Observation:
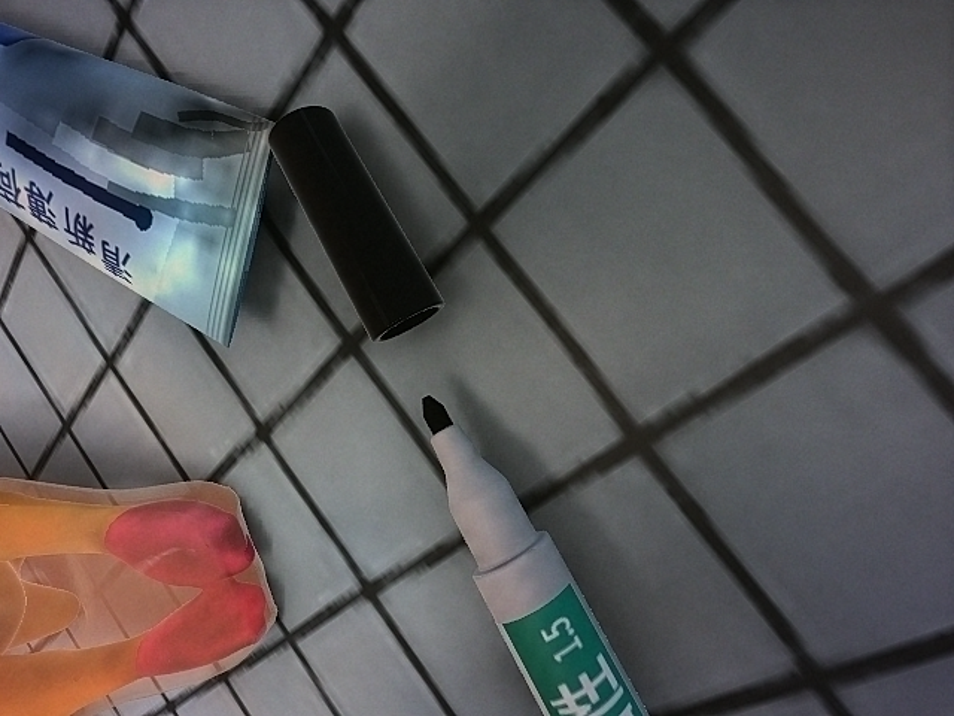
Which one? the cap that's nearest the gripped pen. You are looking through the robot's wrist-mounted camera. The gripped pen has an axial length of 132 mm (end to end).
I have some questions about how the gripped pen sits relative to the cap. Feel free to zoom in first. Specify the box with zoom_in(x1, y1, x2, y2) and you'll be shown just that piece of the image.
zoom_in(260, 240, 550, 530)
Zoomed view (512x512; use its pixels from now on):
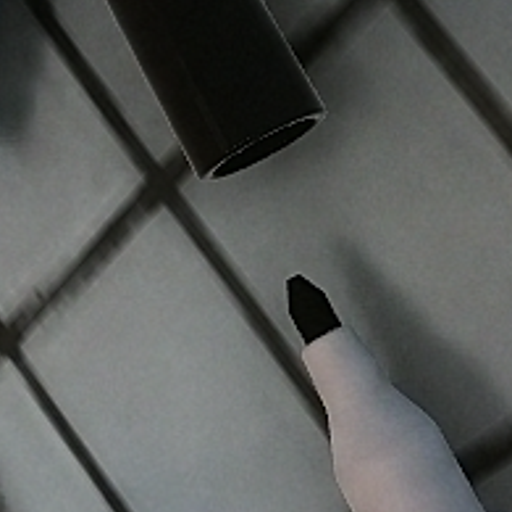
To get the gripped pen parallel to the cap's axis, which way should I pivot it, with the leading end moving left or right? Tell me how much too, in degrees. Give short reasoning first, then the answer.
Leading end at (293, 277)
20 mm back along its center line: (385, 449)
If it were straight, that would be at (385, 445)
The difference has a component of 1.6 px left
At about 9.76 px/mm, that's 1.6 / 9.76 = 0.2 mm
Its back end leans asin(0.2 / 20) = 1° that way, so its leading end points right
Final answer: left, 1 degree
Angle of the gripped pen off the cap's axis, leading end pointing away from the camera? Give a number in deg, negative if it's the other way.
+8
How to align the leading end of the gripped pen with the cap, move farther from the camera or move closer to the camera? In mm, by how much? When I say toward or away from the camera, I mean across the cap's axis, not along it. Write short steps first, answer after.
Leading end at (293, 277), cap at (264, 148)
Gap along the axis ≈ 13.1 mm
Pushed straight in, it lands at (233, 169)
Its miss has a component of 3.3 px farther from the camera
Scale that way ≈ 1.42 px/mm
Offset = 3.3 / 1.42 = 2.3 mm
Final answer: closer, 2.3 mm
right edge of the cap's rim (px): (315, 120)
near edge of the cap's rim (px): (261, 139)
